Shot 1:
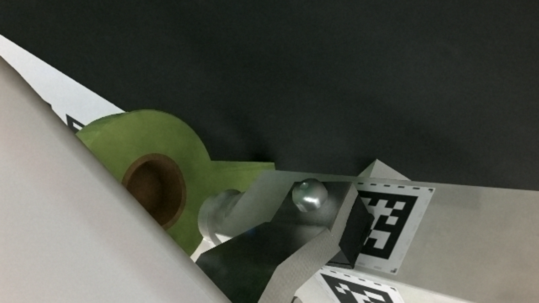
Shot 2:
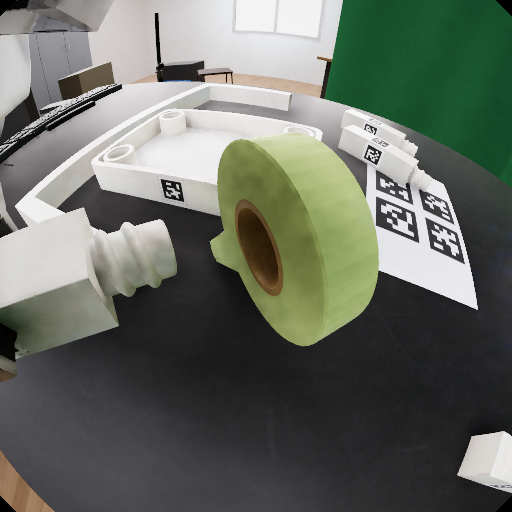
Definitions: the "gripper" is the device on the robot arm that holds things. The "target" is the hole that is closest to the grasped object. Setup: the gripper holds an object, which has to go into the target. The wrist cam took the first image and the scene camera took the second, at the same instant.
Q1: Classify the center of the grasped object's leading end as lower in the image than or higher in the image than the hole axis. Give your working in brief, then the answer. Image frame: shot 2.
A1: Leading end at (168, 246), hole at (255, 248)
Gap along the axis ≈ 26.8 mm
Pushed straight in, it lands at (238, 223)
Its miss has a component of 30.2 px toward the top of the picture
Scale that way ≈ 2.83 px/mm
Offset = 30.2 / 2.83 = 10.7 mm
Answer: higher

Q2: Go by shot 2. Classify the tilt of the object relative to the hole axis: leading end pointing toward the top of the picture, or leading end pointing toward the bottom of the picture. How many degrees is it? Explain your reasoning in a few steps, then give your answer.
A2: Leading end at (168, 246)
50 mm back along its center line: (39, 288)
If it were straight, that would be at (49, 294)
The difference has a component of 7.6 px toward the top of the picture
At about 2.86 px/mm, that's 7.6 / 2.86 = 2.7 mm
Its rear end leans asin(2.7 / 50) = 3° that way, so its leading end points toward the bottom of the picture
Answer: down, 3°

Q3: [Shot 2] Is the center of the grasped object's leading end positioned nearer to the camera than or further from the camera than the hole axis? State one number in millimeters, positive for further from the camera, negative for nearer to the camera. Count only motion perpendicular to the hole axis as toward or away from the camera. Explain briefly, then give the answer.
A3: Shot 2: leading end at (168, 246), hole at (255, 248)
Shot 1: leading end at (217, 217), hole at (155, 193)
Let g be the gap along the axis, d the offset away from shot 2's camera, and s the offset downward in shot 2
s ≈ -10.7 mm
In shot 2 it looks 27.9 mm out along the axis: 0.94 g + 0.33 d + 0.02 s = 27.9
In shot 1 it looks 24.6 mm out along the axis: 0.6 g + 0.79 d - 0.15 s = 24.6
Solving: g = 26.8 mm, d = 8.7 mm
Answer: +8.7

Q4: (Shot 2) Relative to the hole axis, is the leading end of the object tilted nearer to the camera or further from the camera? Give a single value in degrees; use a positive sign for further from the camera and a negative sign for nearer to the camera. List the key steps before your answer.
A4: If it were straight, the object would be seen about 90° from end-on
It's seen about 82° from end-on
Its rear end leans 90 - 82 = 8° nearer to the camera, so its leading end points further from the camera
Answer: +8
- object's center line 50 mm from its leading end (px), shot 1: (312, 238)
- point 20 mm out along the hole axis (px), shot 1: (186, 194)
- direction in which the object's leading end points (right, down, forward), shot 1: [-0.70, -0.02, 0.71]
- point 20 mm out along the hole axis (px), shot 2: (199, 269)
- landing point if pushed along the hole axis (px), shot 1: (174, 213)

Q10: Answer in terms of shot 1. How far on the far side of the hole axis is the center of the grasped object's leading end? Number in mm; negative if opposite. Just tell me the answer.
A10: +11.0

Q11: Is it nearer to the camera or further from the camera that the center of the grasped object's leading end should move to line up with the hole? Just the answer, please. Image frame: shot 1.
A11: nearer

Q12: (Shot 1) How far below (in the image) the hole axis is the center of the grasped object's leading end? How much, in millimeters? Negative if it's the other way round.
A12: +8.4

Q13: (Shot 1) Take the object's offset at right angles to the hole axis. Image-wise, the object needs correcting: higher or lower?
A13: Higher

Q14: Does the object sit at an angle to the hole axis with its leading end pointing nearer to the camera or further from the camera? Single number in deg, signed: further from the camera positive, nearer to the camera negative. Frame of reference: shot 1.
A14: +7

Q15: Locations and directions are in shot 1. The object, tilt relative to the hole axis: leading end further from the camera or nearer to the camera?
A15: further
